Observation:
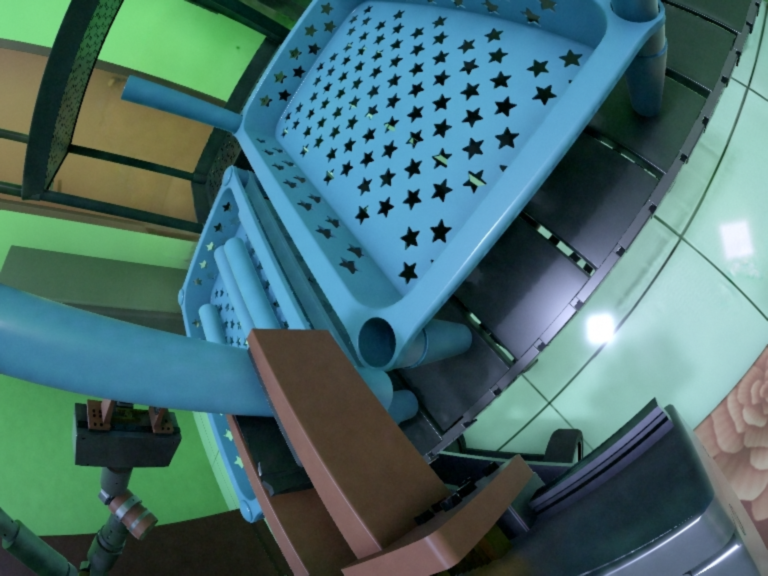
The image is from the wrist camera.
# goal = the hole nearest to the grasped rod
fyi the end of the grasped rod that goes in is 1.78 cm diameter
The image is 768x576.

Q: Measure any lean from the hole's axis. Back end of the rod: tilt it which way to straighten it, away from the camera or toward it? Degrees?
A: Toward the camera, 7°
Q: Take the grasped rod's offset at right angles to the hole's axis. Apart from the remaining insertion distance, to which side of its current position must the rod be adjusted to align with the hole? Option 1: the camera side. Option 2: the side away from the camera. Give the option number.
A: 2
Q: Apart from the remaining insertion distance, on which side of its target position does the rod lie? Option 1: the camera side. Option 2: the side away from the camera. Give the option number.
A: 1
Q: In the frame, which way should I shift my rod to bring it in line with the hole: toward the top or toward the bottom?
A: top
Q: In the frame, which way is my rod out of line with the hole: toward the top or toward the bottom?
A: bottom
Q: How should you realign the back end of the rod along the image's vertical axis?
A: Tilt it down
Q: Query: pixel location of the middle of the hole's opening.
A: [375, 342]
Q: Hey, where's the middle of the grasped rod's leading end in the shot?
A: [378, 392]
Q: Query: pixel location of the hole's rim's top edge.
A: [372, 317]
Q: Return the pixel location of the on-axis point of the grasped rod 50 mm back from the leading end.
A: [246, 382]
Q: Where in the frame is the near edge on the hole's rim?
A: [395, 338]
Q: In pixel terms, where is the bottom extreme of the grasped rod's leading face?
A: [378, 416]
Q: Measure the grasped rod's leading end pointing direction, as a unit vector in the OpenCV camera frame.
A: [0.74, 0.23, 0.63]
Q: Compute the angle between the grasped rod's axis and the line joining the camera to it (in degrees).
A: 49°
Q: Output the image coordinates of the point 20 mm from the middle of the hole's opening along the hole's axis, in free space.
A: [336, 343]
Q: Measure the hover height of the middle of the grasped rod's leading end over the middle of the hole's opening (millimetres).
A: 4 mm
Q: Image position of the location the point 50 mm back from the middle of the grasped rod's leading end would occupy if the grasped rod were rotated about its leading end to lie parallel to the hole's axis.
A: [255, 413]
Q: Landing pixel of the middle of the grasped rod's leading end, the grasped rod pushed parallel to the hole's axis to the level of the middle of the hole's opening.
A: [385, 391]
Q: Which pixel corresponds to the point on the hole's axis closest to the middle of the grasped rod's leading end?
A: [368, 342]
